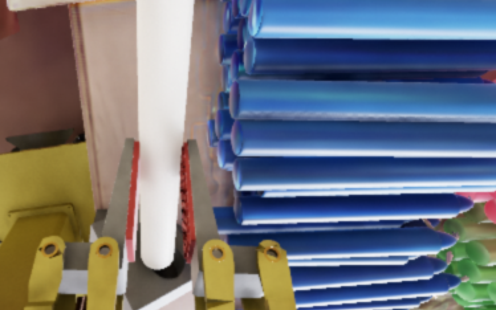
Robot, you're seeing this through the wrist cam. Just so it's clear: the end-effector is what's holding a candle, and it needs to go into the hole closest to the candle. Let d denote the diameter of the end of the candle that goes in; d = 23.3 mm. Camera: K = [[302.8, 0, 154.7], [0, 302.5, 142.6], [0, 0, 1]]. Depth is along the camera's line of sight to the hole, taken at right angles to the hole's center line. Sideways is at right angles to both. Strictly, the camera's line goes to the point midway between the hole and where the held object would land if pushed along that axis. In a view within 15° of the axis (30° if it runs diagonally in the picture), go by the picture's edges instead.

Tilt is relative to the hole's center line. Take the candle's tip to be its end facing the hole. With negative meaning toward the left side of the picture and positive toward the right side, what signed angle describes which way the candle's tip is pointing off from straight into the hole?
+12°

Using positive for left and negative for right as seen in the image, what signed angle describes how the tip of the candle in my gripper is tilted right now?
-12°

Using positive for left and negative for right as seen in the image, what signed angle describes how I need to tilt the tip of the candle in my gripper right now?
12°

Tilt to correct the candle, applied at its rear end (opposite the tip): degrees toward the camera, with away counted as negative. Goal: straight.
3°

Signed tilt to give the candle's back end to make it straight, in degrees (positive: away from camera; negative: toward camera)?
-3°

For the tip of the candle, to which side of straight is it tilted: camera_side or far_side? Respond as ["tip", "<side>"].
["tip", "camera_side"]

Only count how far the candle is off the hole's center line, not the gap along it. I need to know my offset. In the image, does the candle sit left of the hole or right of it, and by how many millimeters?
Left of it, 8.0 mm

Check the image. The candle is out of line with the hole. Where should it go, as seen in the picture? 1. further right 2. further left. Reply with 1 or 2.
1
